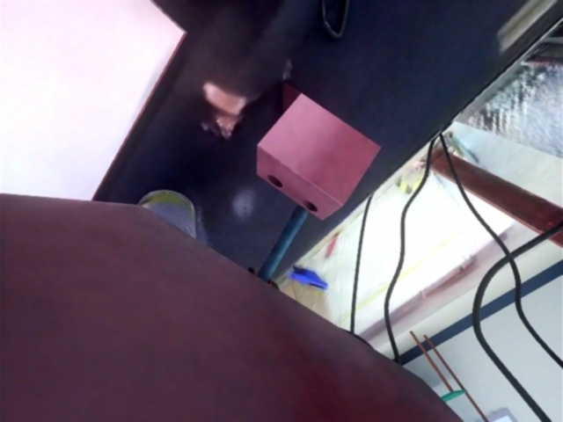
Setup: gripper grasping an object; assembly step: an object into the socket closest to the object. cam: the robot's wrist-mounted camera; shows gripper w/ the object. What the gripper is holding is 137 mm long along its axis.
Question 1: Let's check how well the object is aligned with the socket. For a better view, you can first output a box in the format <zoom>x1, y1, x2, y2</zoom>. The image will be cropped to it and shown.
<zoom>250, 160, 350, 260</zoom>
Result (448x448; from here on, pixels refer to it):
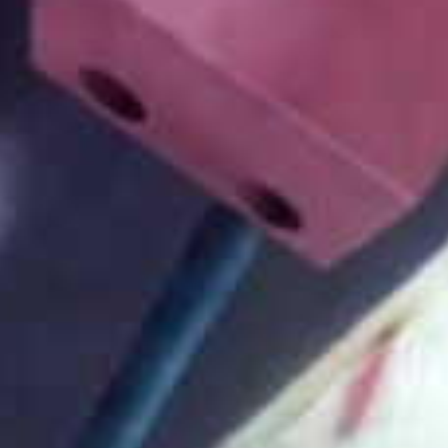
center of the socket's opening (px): (266, 204)
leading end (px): (237, 218)
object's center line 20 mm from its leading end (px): (184, 308)
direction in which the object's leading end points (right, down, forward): [0.50, -0.79, 0.35]
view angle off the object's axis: 66 degrees
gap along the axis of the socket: 0.5 cm
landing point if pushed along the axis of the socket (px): (253, 195)
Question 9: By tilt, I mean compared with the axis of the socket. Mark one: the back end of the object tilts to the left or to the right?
right
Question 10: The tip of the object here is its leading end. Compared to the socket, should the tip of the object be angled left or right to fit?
Right.
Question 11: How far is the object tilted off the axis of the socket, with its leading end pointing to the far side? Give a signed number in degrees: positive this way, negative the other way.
5
